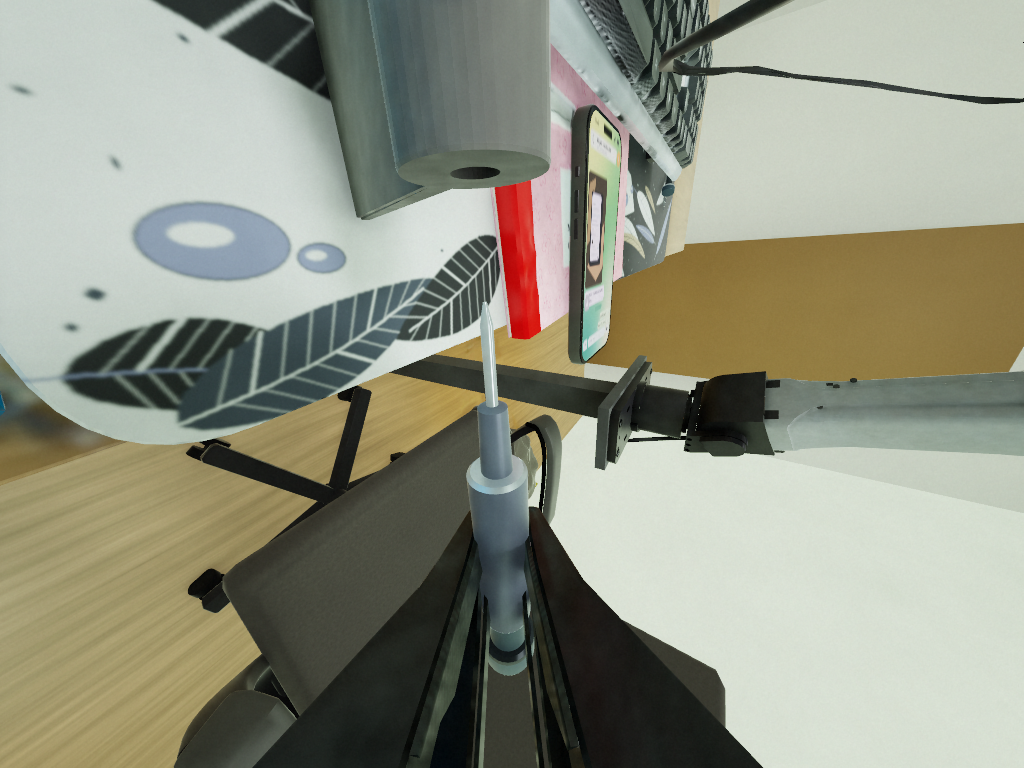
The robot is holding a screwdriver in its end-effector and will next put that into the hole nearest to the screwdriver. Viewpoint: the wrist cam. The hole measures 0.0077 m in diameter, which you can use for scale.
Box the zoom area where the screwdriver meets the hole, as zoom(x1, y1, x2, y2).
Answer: zoom(270, 80, 710, 520)
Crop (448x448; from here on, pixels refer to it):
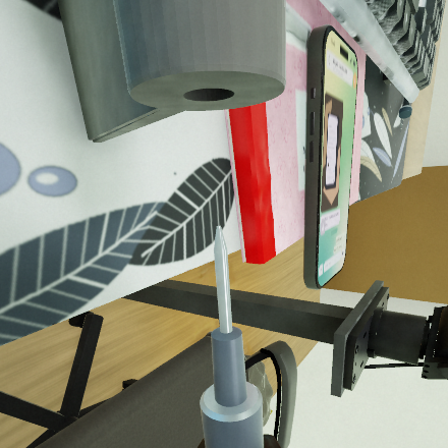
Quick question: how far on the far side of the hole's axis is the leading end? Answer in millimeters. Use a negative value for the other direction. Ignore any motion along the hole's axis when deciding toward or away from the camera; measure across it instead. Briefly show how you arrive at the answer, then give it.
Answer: Leading end at [218, 226], hole at [209, 95]
Gap along the axis ≈ 19.1 mm
Pushed straight in, it lands at [207, 92]
Its miss has a component of 2.9 px to the near side
Scale that way ≈ 1.73 px/mm
Offset = 2.9 / 1.73 = 1.7 mm
Final answer: -1.7
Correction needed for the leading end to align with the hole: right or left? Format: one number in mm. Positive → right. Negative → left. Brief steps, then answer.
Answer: Leading end at [218, 226], hole at [209, 95]
Gap along the axis ≈ 19.1 mm
Pushed straight in, it lands at [207, 92]
Its miss has a component of 1.7 px left
Scale that way ≈ 6.76 px/mm
Offset = 1.7 / 6.76 = 0.3 mm
Final answer: 0.3
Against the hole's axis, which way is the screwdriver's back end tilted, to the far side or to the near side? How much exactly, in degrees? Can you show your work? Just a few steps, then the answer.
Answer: If it were straight, the screwdriver would be seen about 97° from end-on
It's seen about 99° from end-on
Its back end leans 99 - 97 = 2° to the far side, so its leading end points to the near side
Final answer: 2° to the far side
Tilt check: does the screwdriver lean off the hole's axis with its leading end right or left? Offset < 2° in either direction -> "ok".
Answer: ok
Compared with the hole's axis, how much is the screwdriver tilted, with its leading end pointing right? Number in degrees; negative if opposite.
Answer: 1
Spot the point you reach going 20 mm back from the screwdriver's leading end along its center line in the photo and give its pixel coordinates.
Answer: [226, 330]
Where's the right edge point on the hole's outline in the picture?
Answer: [234, 94]
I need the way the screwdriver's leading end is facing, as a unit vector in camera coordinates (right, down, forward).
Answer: [-0.04, -0.91, -0.41]
